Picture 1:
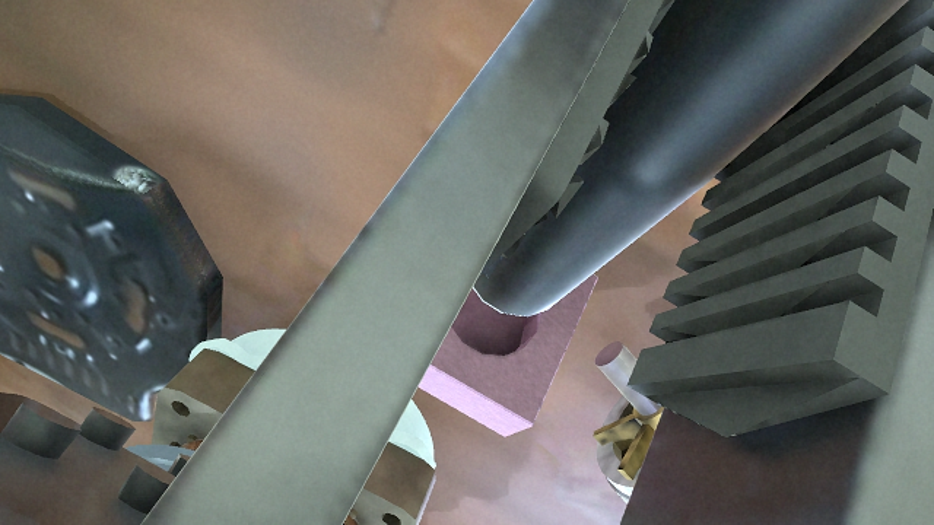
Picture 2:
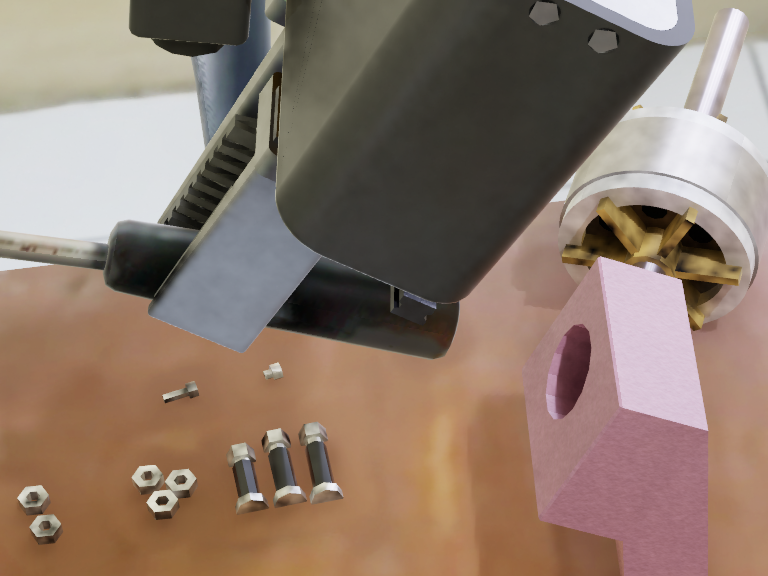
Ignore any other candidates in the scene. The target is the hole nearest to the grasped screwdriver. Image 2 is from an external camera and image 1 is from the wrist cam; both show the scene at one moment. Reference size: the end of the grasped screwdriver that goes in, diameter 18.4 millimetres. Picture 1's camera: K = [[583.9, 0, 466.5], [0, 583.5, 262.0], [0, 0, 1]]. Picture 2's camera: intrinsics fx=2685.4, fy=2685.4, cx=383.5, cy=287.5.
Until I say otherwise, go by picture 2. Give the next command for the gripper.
Swing the grasped screwdriver's back end 5 deg up in the image and 9 deg towards the camera, pivoting on its leading end. Shift the grasped screwdriver 3.7 mm down in the image and 8.2 mm away from the camera. Then push it straight in.
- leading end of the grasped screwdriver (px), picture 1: (506, 276)
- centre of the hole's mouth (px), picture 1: (493, 307)
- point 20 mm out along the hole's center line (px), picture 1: (520, 276)
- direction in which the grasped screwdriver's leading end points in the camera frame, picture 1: [-0.34, 0.47, 0.81]
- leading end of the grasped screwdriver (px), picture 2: (454, 323)
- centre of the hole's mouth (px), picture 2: (568, 371)
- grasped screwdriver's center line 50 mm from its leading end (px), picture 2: (235, 282)
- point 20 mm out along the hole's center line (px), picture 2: (490, 350)
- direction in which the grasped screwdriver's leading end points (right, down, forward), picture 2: [0.97, 0.18, 0.17]
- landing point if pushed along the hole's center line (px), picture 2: (585, 359)
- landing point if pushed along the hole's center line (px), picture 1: (464, 328)
